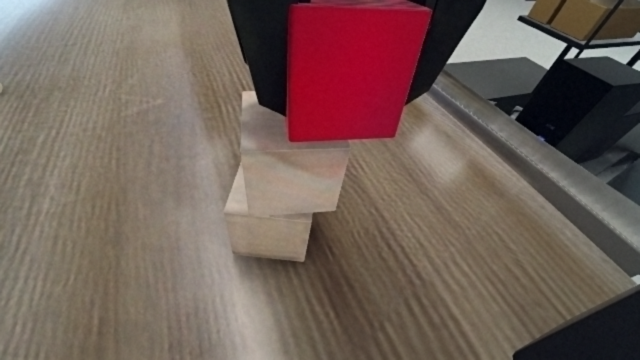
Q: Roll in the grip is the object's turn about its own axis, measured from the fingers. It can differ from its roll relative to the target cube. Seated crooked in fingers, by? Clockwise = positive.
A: +7.5°
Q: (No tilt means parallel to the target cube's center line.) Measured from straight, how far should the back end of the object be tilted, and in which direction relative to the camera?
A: 6.6°, toward the camera
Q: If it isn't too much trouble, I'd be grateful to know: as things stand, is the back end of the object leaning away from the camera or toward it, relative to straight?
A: Away
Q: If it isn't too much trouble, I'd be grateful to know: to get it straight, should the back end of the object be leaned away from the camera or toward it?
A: Toward
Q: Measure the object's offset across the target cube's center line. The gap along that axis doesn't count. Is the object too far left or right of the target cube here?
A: right
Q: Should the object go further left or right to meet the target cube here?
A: left
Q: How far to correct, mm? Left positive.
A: 12 mm
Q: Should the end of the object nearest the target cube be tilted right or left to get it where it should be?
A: left
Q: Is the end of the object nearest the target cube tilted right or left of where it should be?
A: right
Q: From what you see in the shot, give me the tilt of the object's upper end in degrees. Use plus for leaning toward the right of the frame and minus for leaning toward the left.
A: -3.0°
